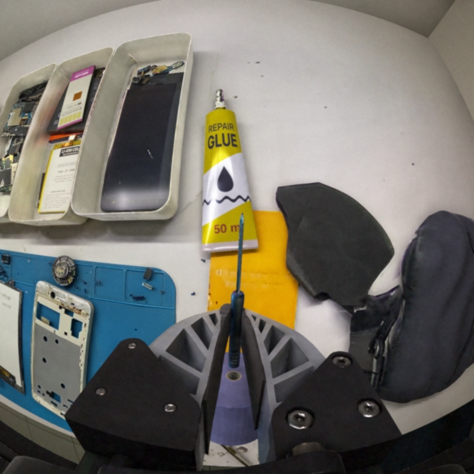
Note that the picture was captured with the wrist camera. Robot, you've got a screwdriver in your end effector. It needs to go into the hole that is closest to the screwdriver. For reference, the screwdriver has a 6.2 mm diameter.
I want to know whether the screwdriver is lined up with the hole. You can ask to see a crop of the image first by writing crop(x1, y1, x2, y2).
crop(190, 300, 290, 400)
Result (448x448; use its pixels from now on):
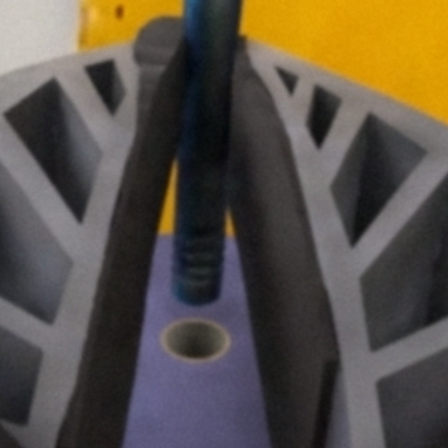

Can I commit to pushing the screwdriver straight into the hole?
No. Swing the screwdriver's back end 5 degrees away from the camera, pivoting on its leading end. Then slide it straight in.
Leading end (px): [196, 292]
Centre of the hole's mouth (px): [195, 339]
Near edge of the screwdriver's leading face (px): [194, 309]
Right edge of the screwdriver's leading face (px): [221, 294]
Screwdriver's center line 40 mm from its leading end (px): [212, 9]
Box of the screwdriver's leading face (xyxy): [170, 276, 221, 309]
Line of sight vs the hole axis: 49 degrees
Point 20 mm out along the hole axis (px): [203, 211]
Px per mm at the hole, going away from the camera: 5.0
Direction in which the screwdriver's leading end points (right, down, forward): [-0.05, 0.97, 0.23]
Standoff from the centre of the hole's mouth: 7.5 mm
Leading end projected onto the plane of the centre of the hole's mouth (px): [193, 338]
